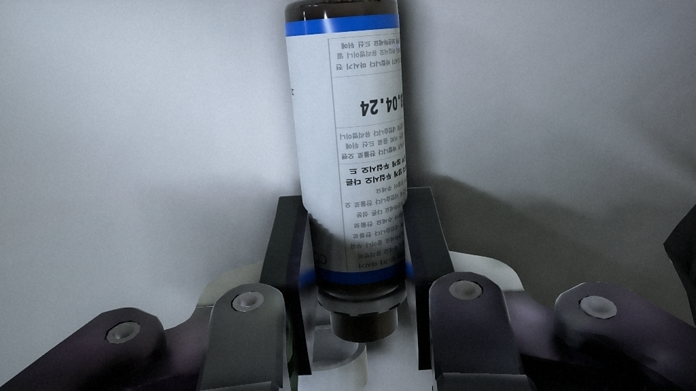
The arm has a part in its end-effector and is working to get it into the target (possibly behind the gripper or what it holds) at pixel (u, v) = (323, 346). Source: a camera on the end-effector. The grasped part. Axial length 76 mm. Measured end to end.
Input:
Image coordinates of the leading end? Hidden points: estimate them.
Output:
(364, 325)
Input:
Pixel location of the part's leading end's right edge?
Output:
(397, 322)
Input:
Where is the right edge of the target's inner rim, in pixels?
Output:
(358, 341)
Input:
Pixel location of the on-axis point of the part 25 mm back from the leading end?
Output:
(357, 230)
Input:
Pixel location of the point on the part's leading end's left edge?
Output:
(331, 329)
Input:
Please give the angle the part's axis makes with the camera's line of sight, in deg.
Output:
60
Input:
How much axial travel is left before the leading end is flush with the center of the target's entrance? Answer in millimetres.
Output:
6 mm
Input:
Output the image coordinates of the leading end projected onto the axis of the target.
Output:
(320, 326)
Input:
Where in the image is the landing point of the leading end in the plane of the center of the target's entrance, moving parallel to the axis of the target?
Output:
(366, 345)
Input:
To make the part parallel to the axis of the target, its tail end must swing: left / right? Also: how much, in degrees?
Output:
1° left
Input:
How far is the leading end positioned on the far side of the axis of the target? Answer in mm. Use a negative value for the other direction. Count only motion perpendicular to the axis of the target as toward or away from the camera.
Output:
-2
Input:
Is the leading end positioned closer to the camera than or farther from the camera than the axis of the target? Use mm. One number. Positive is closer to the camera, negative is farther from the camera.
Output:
2
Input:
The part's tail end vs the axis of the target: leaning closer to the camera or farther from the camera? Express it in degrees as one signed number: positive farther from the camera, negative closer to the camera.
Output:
0
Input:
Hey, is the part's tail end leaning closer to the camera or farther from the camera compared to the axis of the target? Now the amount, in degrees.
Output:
0°
